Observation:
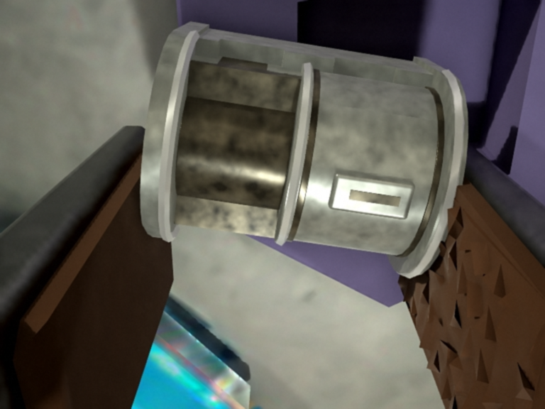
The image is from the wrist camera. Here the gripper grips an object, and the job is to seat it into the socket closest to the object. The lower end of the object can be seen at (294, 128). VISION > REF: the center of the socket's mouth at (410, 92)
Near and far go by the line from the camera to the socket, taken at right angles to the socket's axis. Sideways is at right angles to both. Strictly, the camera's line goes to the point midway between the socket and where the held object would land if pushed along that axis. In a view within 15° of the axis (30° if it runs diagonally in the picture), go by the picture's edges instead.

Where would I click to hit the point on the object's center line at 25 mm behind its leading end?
(298, 179)
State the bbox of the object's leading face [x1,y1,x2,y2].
[174, 20, 426, 222]
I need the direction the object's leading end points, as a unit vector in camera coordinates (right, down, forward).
[0.01, -0.37, 0.93]
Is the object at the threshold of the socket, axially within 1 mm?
no
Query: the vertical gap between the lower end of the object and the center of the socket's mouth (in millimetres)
5.1 mm
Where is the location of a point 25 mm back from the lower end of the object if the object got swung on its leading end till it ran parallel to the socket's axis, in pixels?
(294, 192)
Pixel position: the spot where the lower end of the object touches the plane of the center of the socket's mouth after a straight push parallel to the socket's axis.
(294, 118)
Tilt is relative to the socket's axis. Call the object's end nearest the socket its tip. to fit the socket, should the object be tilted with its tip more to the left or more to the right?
right
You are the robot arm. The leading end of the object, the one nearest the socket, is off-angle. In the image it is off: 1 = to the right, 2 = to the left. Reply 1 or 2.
2
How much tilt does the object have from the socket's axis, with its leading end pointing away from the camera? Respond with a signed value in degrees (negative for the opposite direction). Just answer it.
3
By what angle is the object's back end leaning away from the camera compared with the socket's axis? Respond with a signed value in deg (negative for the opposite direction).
-3
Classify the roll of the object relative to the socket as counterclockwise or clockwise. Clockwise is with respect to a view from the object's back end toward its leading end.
clockwise
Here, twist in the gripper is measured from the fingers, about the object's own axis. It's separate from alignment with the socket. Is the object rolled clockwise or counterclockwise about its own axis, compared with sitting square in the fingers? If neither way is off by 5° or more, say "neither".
clockwise
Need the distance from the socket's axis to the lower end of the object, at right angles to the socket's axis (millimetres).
19.7 mm
